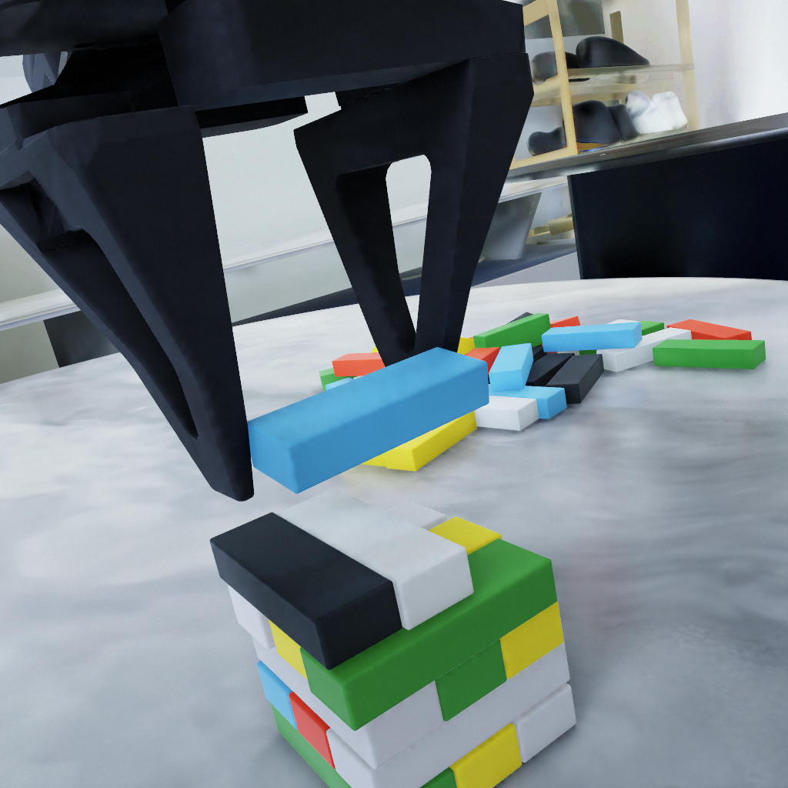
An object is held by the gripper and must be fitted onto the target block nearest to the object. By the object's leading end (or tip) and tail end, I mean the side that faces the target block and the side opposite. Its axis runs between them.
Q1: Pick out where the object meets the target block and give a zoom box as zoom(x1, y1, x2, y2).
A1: zoom(170, 230, 600, 660)
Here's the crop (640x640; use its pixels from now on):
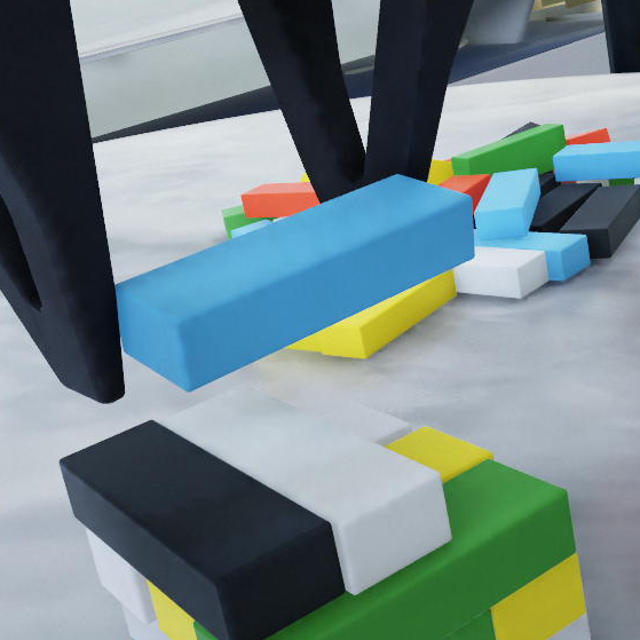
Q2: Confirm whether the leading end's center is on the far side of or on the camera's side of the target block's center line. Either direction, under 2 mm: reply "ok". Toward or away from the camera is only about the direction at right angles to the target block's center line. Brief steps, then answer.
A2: Leading end at [308, 303], target block at [409, 462]
Gap along the axis ≈ 28.7 mm
Pushed straight on, it lands at [346, 484]
Its miss has a component of 8.6 px towards the camera
Scale that way ≈ 3.13 px/mm
Offset = 8.6 / 3.13 = 2.7 mm
Final answer: Camera's side
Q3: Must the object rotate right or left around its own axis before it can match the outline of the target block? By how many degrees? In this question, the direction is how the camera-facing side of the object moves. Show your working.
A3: Across its leading end, its midline runs from [153, 373] to [438, 245]
Matched to the target block, that would run from [149, 370] to [444, 247]
So it's rolled about 3° right
Final answer: 3 deg left
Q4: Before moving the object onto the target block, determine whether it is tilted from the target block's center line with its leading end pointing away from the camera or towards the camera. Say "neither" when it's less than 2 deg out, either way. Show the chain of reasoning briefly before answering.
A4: Leading end at [308, 303]
10 mm back along its center line: [300, 238]
If it were straight, that would be at [294, 236]
The difference has a component of 2.5 px towards the camera
At about 1.88 px/mm, that's 2.5 / 1.88 = 1.3 mm
Its tail end leans asin(1.3 / 10) = 7° that way, so its leading end points away from the camera
Final answer: Away
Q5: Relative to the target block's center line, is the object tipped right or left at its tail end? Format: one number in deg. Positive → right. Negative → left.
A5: 5
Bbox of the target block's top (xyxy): [325, 423, 496, 508]
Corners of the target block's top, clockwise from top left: [325, 474], [424, 423], [496, 450], [393, 508]
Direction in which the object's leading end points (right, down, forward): [0.10, 0.91, 0.39]
